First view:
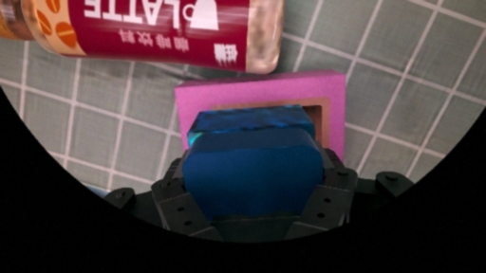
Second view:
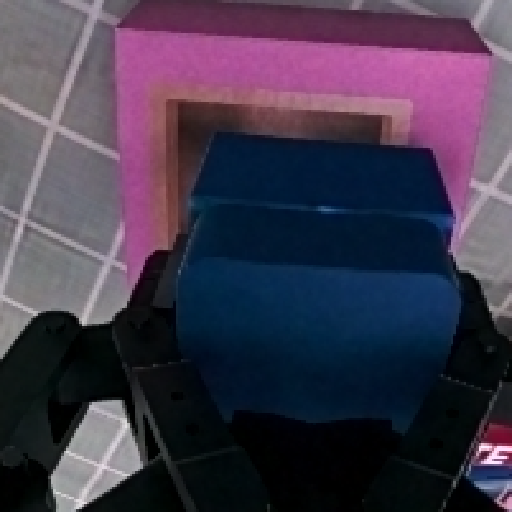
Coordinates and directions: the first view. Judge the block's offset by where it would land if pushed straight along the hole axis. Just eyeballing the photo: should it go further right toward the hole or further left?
It should go further right.
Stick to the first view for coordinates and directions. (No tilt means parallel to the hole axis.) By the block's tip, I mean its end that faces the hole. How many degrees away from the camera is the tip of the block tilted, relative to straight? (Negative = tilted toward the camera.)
-3°
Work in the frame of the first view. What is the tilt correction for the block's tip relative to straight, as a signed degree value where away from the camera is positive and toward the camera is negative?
+3°
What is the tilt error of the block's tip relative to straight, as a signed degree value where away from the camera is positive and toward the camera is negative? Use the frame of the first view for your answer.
-3°
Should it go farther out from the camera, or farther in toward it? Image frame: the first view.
Farther out from the camera, 5.3 mm.
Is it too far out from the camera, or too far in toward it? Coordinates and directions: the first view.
Too far in toward the camera, 5.3 mm.
